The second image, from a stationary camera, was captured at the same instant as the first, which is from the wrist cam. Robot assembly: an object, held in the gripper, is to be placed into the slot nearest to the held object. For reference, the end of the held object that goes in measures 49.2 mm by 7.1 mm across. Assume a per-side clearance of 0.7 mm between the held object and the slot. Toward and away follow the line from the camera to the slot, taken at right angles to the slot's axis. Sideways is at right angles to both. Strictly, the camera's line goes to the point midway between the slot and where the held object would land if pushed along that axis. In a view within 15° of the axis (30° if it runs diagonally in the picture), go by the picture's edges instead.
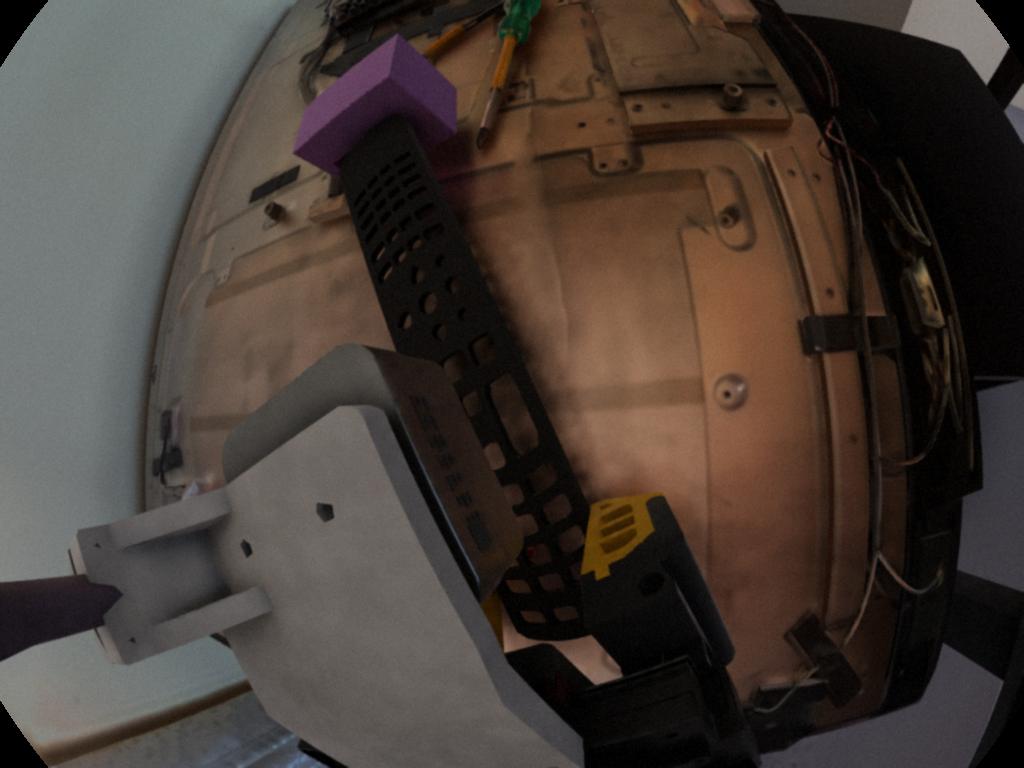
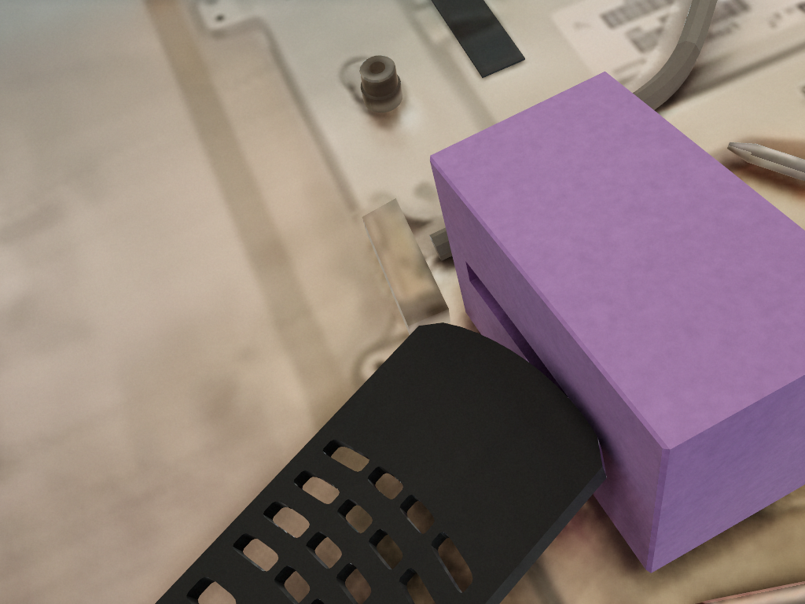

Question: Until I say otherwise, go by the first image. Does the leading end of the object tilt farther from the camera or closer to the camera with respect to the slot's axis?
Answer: farther
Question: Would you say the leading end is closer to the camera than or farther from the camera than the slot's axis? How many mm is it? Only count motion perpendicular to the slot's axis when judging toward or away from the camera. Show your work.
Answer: The first image: leading end at x=368, y=137, slot at x=365, y=146
The second image: leading end at x=528, y=367, slot at x=522, y=344
Let g be the gap along the axis, d the offset away from the first image's camera, and s the offset to the right in the first image
s ≈ 0.8 mm
In the first image it looks -5.1 mm out along the axis: 0.71 g + 0.7 d = -5.1
In the second image it looks 1.1 mm out along the axis: 0.97 g + 0.21 d + 0.08 s = 1.1
Solving: g = 3.4 mm, d = -10.7 mm
Final answer: closer, 10.7 mm
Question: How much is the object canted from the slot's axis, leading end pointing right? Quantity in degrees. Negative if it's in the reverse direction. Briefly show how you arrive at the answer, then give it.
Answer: Leading end at x=368, y=137
50 mm back along its center line: x=390, y=197
If it were straight, that would be at x=358, y=207
The difference has a component of 30.6 px right
At about 2.01 px/mm, that's 30.6 / 2.01 = 15.2 mm
Its back end leans asin(15.2 / 50) = 18° that way, so its leading end points left
Final answer: -18
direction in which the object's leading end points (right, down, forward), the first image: [-0.40, -0.89, 0.19]
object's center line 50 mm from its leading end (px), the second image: x=356, y=559
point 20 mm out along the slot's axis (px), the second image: x=440, y=387
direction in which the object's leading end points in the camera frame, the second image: [0.68, -0.71, 0.17]
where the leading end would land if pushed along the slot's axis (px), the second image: x=543, y=359
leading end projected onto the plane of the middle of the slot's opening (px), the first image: x=368, y=133
